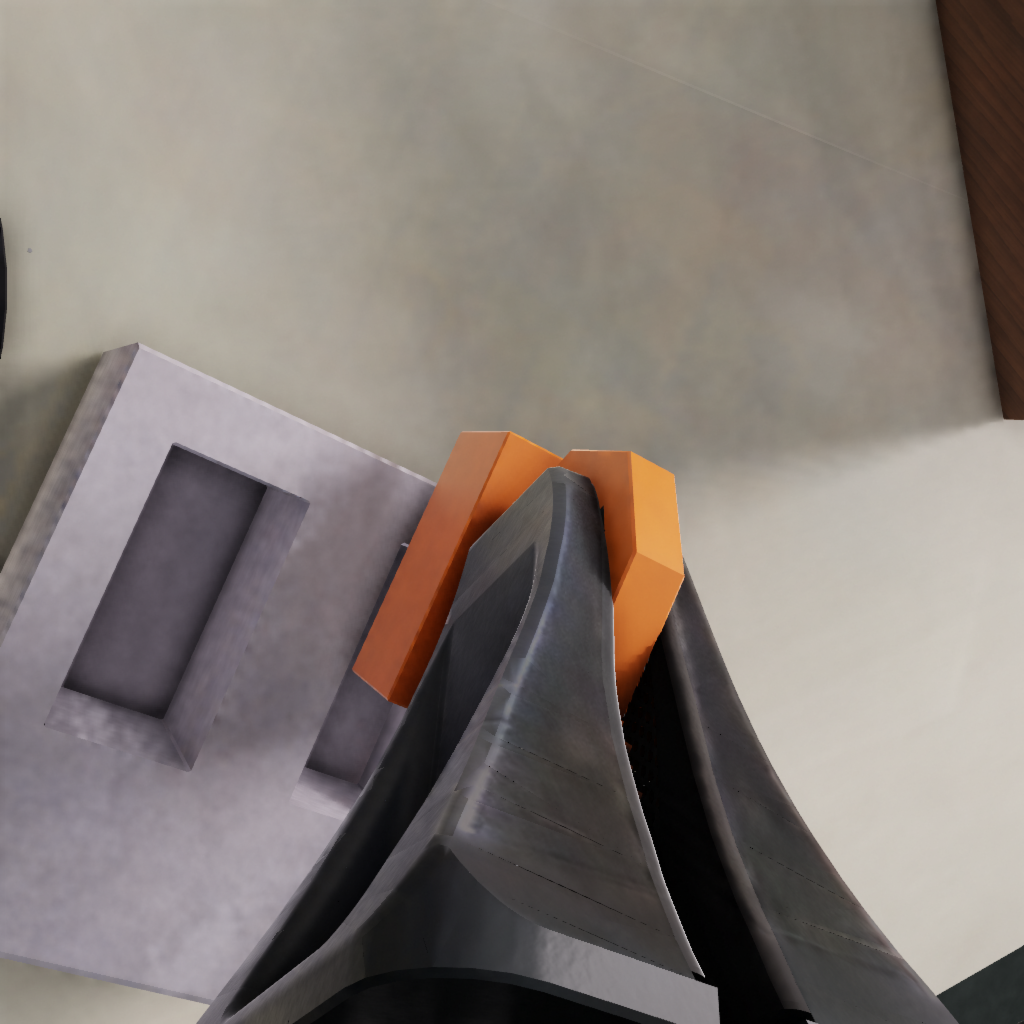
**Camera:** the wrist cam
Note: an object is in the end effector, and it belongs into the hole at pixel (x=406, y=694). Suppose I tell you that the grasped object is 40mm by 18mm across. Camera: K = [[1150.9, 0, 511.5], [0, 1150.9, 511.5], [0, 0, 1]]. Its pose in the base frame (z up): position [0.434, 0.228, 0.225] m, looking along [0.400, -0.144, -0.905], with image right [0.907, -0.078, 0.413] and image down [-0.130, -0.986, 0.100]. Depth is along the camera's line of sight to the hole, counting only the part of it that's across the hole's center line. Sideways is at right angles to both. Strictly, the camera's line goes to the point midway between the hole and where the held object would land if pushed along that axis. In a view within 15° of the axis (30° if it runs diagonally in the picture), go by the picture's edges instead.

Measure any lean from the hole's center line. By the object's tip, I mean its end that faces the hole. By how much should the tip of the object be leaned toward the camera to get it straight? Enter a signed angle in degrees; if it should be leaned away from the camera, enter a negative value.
4°

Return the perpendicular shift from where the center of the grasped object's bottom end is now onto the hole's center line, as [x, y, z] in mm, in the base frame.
[-7.4, -20.0, 0.0]

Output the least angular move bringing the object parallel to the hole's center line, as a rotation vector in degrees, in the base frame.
[3, 3, 0]

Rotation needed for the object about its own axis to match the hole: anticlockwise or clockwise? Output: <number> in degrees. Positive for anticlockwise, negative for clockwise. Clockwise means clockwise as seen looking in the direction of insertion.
+1

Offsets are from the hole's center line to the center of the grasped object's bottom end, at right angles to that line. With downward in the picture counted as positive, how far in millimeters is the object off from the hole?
-20 mm

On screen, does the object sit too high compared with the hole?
Yes

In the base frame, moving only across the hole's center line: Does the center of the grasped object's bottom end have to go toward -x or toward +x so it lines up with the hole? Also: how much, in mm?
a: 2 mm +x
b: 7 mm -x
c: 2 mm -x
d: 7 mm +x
b

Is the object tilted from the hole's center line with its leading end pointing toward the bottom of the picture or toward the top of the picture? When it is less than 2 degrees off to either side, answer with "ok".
ok
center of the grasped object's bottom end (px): (457,572)
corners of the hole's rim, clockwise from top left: (402,541), (517,592), (410,842), (288,803)
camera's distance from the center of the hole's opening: 18.8 cm
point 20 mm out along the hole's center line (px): (452,727)
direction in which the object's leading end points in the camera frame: [-0.36, -0.06, 0.93]
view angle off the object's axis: 19 degrees
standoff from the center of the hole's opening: 8 mm
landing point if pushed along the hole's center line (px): (439,565)
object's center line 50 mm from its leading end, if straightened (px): (617,636)
